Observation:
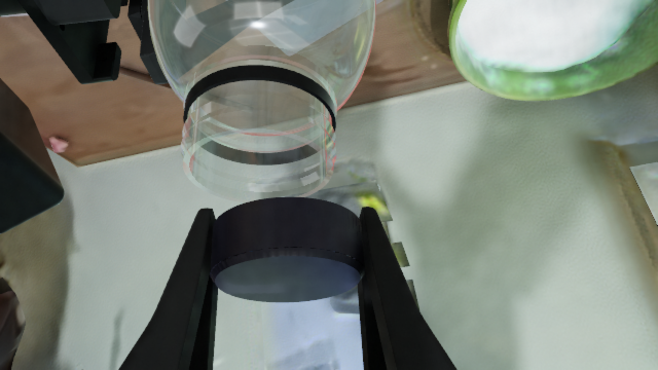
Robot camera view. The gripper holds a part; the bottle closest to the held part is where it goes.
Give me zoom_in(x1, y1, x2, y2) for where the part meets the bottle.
zoom_in(80, 40, 410, 370)
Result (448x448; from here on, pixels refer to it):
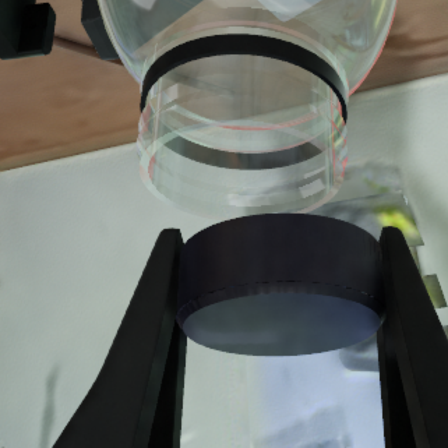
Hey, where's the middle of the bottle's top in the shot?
(243,178)
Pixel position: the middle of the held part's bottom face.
(282,258)
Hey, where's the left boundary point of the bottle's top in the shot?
(138,175)
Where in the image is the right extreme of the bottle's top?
(344,180)
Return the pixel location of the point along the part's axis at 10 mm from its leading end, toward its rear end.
(282,308)
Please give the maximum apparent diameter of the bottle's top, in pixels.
206 px
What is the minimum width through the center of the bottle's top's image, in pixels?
102 px
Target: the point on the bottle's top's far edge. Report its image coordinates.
(244,223)
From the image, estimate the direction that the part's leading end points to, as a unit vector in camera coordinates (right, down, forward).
[-0.05, -0.88, 0.48]
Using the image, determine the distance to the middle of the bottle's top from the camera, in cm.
12.7 cm
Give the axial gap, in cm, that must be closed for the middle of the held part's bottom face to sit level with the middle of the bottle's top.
0.96 cm
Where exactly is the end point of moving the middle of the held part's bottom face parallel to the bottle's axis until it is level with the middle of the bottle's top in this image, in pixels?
(282,214)
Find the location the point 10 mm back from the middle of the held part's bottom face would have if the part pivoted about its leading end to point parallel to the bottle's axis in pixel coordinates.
(281,308)
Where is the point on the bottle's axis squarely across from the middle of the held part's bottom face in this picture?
(241,225)
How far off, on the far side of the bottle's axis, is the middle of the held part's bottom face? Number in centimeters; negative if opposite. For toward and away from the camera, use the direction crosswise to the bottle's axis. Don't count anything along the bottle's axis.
1.43
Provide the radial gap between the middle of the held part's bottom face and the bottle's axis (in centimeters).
1.62 cm
